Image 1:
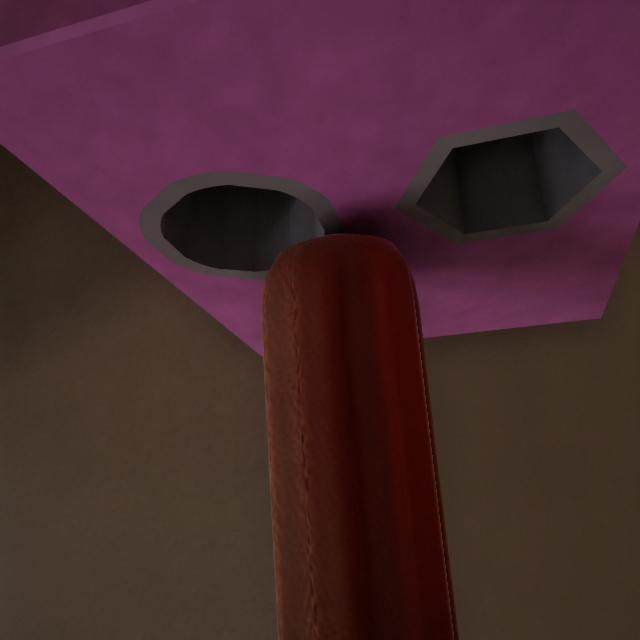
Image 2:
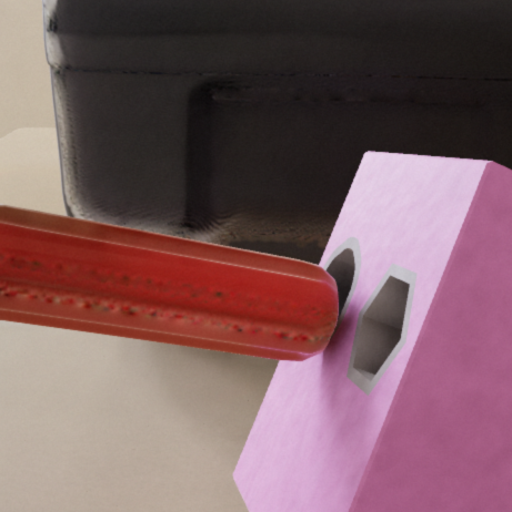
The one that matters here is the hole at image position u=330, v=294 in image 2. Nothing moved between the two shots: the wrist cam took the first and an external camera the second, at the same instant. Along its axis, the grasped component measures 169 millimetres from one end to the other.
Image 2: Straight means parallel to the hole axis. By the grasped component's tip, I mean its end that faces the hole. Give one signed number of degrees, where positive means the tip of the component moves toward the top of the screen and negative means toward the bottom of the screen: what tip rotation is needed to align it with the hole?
-10
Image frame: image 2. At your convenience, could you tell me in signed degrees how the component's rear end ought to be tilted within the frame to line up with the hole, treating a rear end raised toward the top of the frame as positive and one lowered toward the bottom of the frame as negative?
+10°
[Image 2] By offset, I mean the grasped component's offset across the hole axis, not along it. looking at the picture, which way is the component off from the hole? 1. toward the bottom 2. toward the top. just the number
1
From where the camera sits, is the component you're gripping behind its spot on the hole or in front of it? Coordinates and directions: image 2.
In front
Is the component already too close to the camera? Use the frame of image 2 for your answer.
Yes
